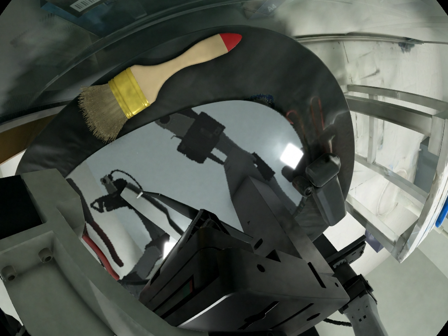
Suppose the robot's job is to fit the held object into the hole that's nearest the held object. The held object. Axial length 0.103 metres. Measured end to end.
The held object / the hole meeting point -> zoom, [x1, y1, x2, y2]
[190, 180, 290, 280]
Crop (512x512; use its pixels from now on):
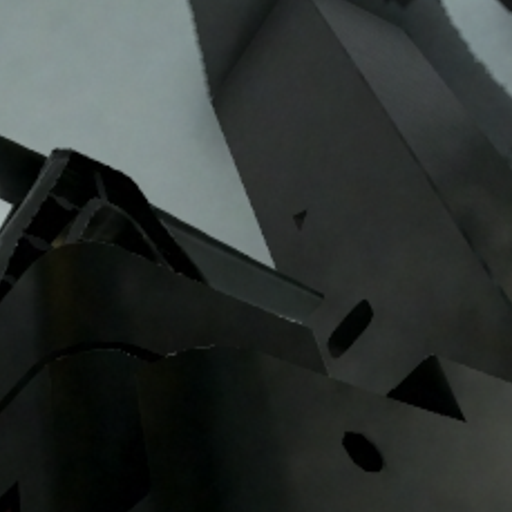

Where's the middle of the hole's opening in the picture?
(349, 329)

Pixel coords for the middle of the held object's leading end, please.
(311, 308)

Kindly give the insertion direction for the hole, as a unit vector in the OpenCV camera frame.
[0.84, 0.41, 0.35]

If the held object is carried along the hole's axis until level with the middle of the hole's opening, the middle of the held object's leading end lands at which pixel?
(364, 322)

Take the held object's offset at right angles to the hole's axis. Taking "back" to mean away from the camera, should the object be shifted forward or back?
back

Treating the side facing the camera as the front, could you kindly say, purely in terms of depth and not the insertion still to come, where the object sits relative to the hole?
In front of it

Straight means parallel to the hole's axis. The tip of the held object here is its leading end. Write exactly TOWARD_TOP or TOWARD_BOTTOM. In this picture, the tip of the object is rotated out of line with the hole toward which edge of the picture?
TOWARD_BOTTOM

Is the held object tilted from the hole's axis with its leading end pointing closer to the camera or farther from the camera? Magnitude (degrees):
Farther, 1°
